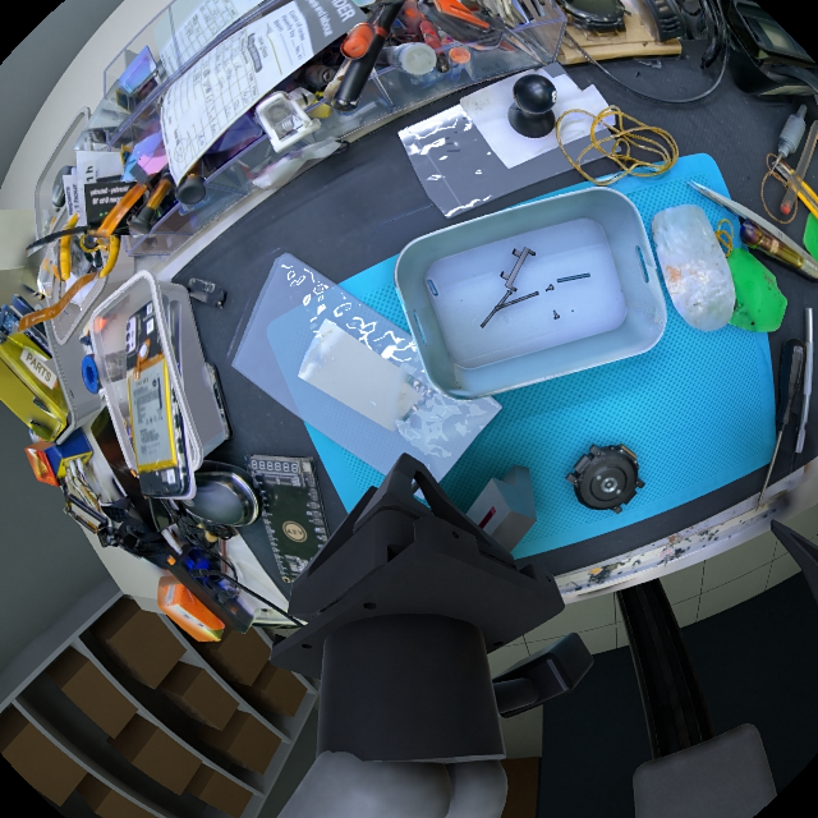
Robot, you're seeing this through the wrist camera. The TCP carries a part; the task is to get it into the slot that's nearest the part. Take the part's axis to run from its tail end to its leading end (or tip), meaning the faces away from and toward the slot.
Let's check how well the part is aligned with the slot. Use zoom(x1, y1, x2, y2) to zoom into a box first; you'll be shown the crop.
zoom(390, 450, 520, 580)
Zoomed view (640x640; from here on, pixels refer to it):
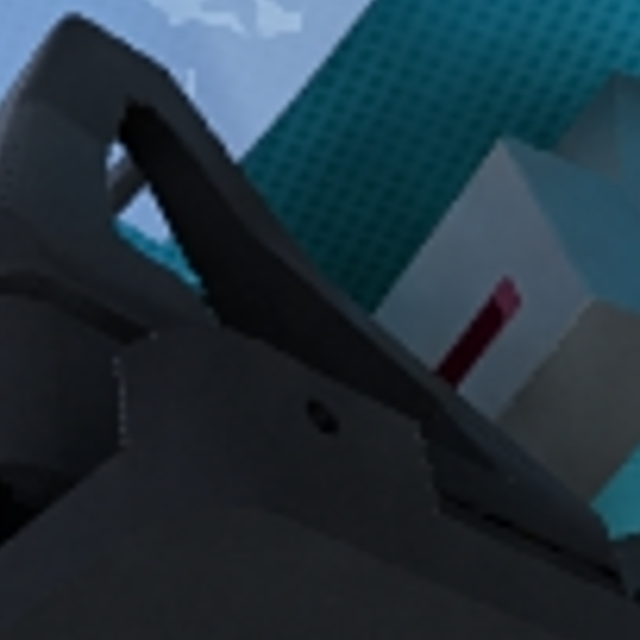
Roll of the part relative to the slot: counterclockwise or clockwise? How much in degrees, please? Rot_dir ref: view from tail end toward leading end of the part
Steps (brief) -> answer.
Across its leading end, its midline runs from (99, 289) to (203, 177)
Matched to the slot, that would run from (99, 290) to (203, 176)
So it's rolled about 1° clockwise
Final answer: clockwise, 1°
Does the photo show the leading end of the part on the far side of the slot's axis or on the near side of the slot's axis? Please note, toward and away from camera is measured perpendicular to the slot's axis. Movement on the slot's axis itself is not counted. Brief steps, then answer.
Leading end at (150, 234), slot at (431, 396)
Gap along the axis ≈ 33.3 mm
Pushed straight in, it lands at (389, 324)
Its miss has a component of 64.6 px to the far side
Scale that way ≈ 4.39 px/mm
Offset = 64.6 / 4.39 = 14.7 mm
Final answer: far side
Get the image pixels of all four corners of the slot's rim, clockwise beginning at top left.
(493, 295), (506, 320), (370, 493), (361, 466)
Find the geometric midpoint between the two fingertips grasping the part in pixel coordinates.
(30, 128)
